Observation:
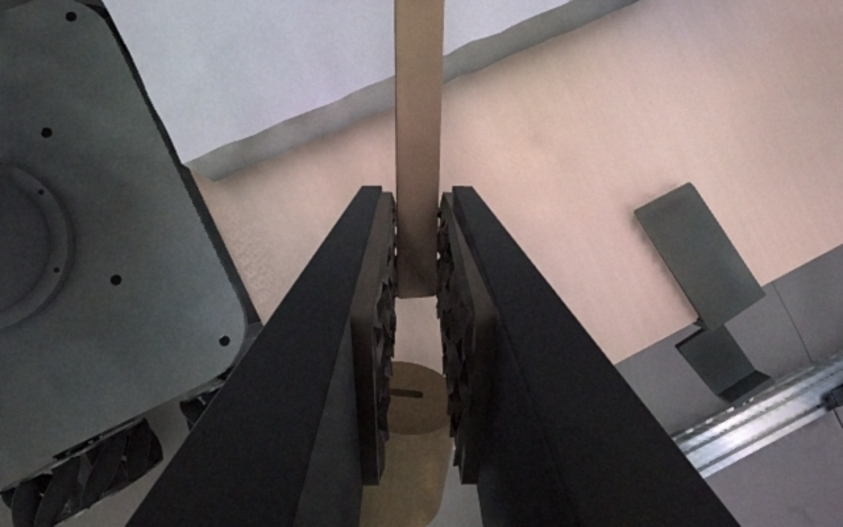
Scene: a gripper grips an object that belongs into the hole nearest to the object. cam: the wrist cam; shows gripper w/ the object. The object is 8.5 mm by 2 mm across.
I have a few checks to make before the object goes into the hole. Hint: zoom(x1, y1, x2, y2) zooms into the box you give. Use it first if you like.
zoom(250, 110, 560, 420)
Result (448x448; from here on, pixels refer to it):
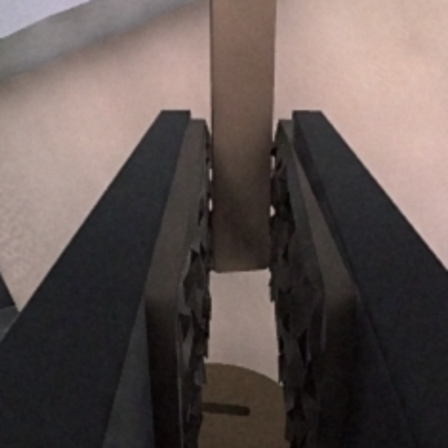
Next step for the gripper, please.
Tilt the object's rear end 7° to the right and 2° further from the camera, pivoting on its leading end. Turn it 8° clockwise, as seen from its rear end. Then slide it straight in.
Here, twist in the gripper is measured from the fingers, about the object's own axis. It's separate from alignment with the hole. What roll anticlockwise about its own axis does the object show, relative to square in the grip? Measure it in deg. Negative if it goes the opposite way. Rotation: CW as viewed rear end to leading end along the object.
8
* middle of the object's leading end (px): [240, 271]
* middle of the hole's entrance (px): [222, 408]
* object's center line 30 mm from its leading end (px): [242, 62]
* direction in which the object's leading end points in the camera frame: [-0.01, 0.94, 0.35]
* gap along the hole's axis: 24.2 mm
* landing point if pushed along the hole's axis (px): [220, 406]
